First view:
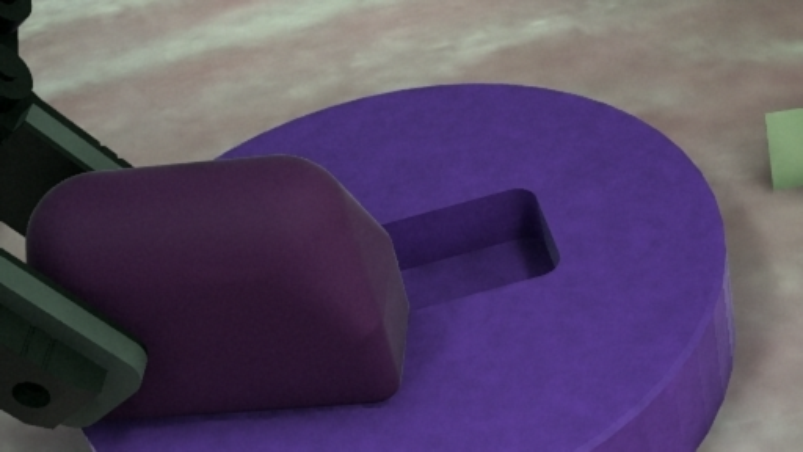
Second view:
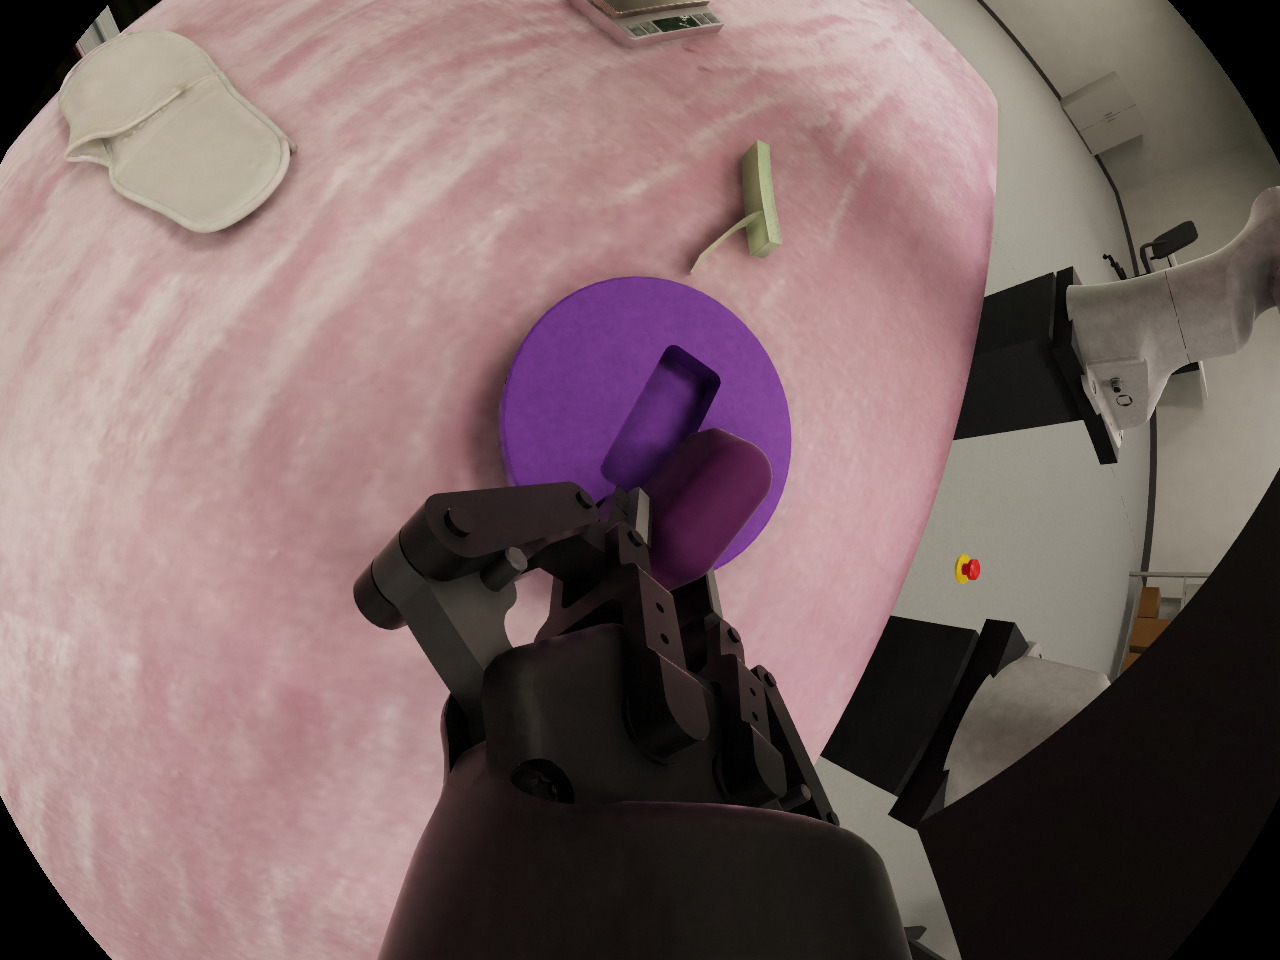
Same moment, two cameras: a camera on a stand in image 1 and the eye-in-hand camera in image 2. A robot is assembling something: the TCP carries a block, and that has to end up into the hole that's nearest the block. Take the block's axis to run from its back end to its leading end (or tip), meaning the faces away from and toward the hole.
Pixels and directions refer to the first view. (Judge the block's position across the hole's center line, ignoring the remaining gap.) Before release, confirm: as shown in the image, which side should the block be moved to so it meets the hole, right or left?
Right
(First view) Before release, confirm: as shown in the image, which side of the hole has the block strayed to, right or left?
Left
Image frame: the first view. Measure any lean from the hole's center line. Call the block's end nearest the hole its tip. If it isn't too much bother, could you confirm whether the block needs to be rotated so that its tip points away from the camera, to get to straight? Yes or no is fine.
No
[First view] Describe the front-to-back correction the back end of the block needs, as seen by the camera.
Leaning away from the camera
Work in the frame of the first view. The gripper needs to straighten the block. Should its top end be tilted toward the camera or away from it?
away
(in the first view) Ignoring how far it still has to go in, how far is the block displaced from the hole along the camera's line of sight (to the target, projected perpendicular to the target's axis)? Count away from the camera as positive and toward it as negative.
-13.5 mm
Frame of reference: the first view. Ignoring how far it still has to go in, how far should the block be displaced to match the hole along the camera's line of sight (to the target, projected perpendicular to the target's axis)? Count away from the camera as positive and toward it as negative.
+13.5 mm
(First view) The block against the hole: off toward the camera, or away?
toward the camera
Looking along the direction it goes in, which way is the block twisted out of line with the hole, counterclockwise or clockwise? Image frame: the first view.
It's twisted 14° clockwise out of line.
